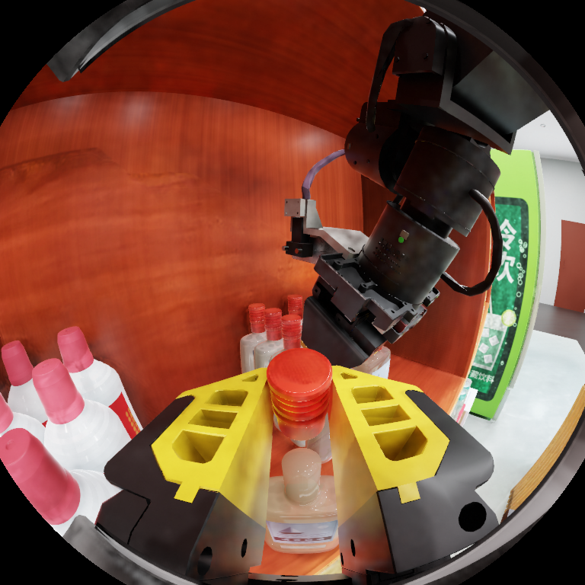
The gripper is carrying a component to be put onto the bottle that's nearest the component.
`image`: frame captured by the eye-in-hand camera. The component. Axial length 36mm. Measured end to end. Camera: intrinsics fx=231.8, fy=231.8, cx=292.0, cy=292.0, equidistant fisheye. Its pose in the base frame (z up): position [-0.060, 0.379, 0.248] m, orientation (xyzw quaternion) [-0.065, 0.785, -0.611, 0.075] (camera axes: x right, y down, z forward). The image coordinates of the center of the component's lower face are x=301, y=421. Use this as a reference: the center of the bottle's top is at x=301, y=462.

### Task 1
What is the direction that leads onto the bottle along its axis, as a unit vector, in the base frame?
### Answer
[0.00, 0.00, -1.00]

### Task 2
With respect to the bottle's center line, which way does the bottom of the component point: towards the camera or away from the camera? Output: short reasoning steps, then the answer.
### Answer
If it were straight, the component would be seen about 44° from end-on
It's seen about 29° from end-on
Its top leans 44 - 29 = 15° towards the camera, so its bottom points away from the camera
So: away

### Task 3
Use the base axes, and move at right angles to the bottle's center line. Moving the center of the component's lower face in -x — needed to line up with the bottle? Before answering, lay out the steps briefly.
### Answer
Move right ≈ -0.5 mm, along [-0.98, -0.18, 0.00]
Move away from the camera ≈ -10.3 mm, along [0.18, -0.98, 0.00]
x: -0.5 × -0.98 + -10.3 × 0.18 = -1.4 mm
So: yes

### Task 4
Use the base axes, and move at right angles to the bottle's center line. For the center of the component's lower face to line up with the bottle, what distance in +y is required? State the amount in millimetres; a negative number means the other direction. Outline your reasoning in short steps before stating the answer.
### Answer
Move right ≈ -0.5 mm, along [-0.98, -0.18, 0.00]
Move away from the camera ≈ -10.3 mm, along [0.18, -0.98, 0.00]
y: -0.5 × -0.18 + -10.3 × -0.98 = 10.2 mm
So: +10.2

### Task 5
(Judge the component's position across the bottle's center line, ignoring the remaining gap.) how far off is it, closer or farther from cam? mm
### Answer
farther, 10.3 mm

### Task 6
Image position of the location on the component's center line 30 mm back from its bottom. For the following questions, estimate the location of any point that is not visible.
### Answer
x=299, y=380

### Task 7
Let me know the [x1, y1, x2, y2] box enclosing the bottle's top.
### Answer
[281, 447, 321, 477]

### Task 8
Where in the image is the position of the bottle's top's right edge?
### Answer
x=321, y=461

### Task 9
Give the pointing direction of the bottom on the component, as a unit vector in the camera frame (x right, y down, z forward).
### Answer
[0.05, 0.87, 0.48]

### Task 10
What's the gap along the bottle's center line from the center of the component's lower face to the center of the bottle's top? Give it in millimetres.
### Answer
19.0 mm

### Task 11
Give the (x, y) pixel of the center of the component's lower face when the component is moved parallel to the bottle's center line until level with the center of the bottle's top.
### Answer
x=302, y=446

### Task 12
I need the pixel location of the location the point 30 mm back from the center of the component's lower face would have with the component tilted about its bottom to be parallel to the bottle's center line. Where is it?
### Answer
x=299, y=366
